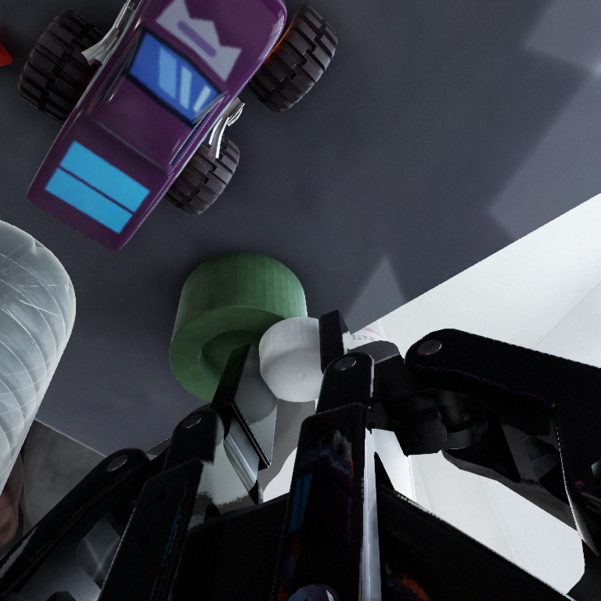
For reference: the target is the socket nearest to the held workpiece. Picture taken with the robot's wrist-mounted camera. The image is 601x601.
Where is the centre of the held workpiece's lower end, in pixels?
[299, 348]
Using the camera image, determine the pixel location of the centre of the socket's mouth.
[241, 362]
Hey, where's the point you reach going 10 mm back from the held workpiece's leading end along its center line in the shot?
[301, 369]
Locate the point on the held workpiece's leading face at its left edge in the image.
[258, 349]
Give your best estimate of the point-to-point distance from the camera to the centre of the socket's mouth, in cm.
16.4 cm
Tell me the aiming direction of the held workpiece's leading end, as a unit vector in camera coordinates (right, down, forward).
[-0.08, -0.61, 0.79]
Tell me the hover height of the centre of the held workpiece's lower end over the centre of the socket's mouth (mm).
2.0 mm
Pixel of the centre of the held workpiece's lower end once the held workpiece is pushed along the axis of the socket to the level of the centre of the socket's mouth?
[299, 344]
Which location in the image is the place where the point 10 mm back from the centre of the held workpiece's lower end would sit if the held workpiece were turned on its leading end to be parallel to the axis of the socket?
[301, 369]
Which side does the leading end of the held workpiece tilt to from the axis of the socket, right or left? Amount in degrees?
0 degrees
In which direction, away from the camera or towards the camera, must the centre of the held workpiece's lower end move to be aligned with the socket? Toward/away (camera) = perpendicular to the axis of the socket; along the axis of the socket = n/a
away
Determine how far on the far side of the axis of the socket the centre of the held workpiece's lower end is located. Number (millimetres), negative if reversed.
-7.5
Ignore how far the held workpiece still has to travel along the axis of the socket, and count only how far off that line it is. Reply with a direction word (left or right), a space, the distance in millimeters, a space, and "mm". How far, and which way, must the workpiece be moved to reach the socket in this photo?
left 19.8 mm
